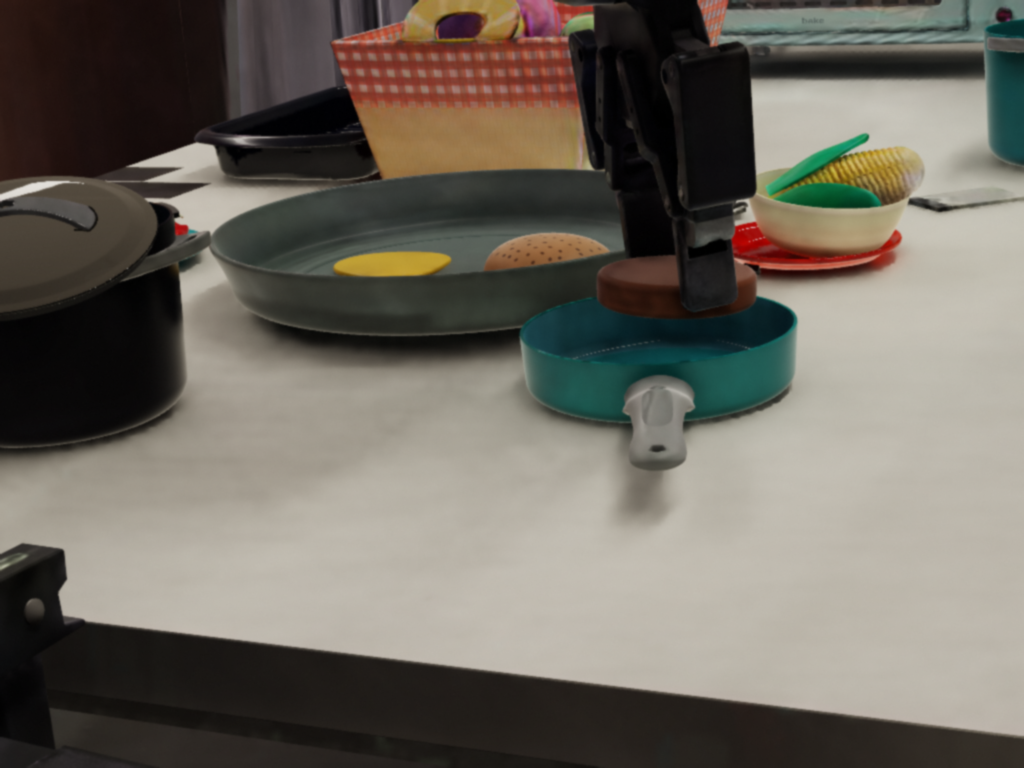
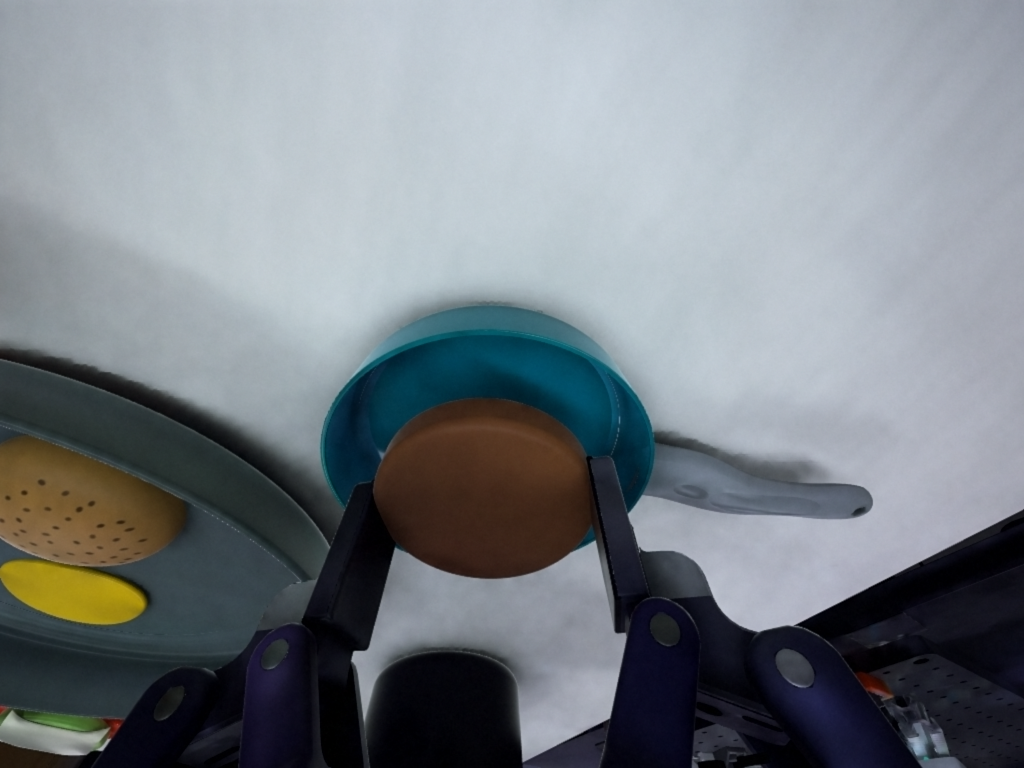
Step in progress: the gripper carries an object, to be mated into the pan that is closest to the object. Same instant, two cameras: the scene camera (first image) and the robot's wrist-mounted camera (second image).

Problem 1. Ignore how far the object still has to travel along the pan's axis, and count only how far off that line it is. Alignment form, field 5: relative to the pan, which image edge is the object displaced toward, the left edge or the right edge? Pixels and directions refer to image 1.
Right edge
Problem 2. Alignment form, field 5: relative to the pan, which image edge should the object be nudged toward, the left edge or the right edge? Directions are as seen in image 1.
Left edge
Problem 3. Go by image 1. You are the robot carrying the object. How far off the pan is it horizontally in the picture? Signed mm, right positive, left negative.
+7.9 mm
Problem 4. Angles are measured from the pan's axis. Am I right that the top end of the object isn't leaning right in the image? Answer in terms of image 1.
No
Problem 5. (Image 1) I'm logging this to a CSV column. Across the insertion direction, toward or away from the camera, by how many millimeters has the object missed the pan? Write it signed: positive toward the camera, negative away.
-1.8
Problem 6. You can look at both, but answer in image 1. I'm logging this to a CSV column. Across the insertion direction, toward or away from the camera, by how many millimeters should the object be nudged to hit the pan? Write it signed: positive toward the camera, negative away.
1.8
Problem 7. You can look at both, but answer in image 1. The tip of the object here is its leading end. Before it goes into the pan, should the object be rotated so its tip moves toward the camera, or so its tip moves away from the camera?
It should be rotated so its tip moves away from the camera.
